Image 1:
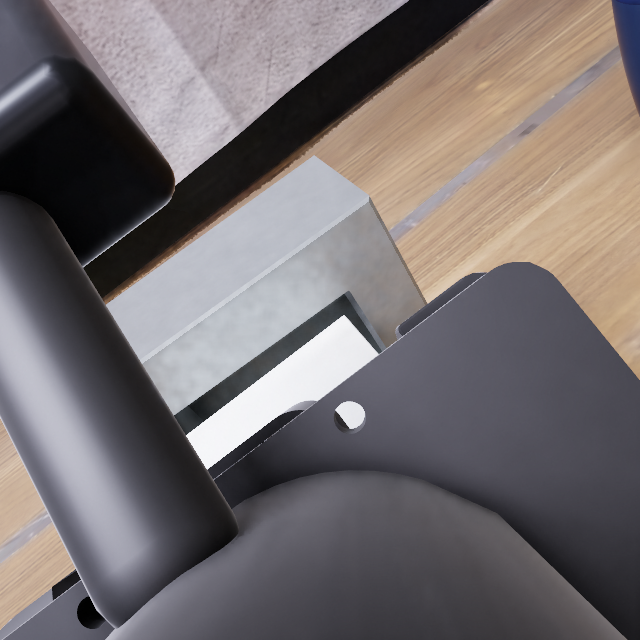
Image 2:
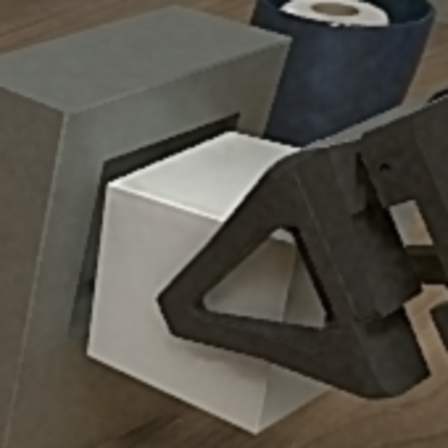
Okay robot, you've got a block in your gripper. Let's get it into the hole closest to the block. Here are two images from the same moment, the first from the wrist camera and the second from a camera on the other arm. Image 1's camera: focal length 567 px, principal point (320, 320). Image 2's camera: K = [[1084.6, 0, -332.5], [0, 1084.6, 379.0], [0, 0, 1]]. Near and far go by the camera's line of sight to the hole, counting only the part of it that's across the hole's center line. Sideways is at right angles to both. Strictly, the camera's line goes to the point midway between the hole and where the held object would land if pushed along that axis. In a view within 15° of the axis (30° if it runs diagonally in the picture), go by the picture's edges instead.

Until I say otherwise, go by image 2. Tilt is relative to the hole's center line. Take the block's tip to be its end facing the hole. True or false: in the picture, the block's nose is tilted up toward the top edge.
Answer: False
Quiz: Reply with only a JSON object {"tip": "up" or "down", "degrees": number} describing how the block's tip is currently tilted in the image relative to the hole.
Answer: {"tip": "down", "degrees": 5}
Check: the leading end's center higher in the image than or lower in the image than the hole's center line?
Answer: lower
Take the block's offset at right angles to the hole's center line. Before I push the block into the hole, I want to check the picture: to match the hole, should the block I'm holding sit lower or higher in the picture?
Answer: higher
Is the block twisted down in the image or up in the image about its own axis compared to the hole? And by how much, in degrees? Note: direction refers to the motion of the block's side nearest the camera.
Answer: 1° down
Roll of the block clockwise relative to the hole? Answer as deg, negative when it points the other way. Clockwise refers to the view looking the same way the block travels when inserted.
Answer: -1
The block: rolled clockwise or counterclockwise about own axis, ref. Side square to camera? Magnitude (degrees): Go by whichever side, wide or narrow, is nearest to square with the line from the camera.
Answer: 30° counterclockwise
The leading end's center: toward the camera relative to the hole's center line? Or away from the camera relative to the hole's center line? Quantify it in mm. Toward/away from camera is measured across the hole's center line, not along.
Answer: 0.1 mm toward
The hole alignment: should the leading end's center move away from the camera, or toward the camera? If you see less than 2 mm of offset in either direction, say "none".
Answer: none
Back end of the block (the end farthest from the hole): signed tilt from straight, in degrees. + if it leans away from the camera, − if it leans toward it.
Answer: -2°
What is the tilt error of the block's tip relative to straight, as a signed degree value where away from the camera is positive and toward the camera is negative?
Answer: +2°
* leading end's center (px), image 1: (317, 438)
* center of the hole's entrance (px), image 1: (312, 420)
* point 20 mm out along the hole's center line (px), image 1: (333, 460)
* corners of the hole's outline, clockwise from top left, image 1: (164, 422), (349, 290), (432, 419), (283, 526)
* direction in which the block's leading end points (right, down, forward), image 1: [-0.31, -0.40, 0.86]
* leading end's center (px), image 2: (157, 244)
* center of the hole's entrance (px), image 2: (151, 229)
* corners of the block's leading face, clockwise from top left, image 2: (106, 183), (230, 130), (201, 296), (86, 355)
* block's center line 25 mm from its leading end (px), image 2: (222, 267)
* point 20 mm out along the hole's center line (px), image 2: (200, 252)
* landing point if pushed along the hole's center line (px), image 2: (145, 238)
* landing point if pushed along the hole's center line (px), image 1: (312, 429)
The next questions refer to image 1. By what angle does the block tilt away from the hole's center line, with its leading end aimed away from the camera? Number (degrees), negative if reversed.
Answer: +5
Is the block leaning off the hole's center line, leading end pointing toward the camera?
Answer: no
